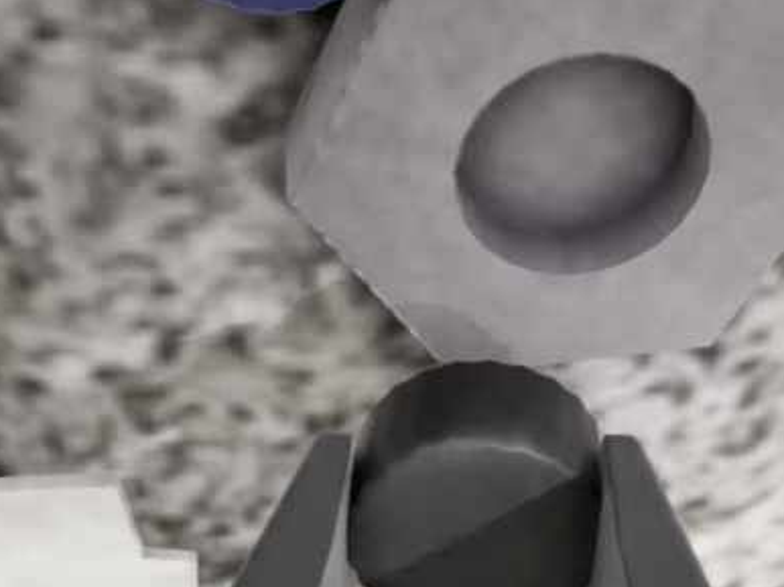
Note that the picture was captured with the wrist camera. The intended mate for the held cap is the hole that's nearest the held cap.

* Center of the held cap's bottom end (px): (478, 457)
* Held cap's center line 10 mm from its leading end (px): (477, 524)
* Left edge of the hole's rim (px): (455, 201)
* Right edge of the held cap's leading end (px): (604, 436)
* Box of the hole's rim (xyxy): [453, 52, 711, 275]
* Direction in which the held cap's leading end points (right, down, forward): [0.00, -0.62, 0.78]
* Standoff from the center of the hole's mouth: 23 mm
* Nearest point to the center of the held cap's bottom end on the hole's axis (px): (625, 308)
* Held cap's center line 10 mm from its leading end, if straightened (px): (491, 531)
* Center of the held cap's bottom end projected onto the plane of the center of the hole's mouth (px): (454, 314)

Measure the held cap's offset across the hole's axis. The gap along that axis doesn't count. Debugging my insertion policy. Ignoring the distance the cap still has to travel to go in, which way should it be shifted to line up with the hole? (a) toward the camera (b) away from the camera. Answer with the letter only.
a

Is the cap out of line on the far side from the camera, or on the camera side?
On the far side from the camera, 15 mm.

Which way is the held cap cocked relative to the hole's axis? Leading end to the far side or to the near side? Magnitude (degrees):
Far side, 7°

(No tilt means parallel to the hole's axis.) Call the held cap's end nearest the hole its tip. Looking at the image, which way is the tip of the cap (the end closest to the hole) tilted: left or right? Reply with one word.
right

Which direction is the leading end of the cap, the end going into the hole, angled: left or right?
right
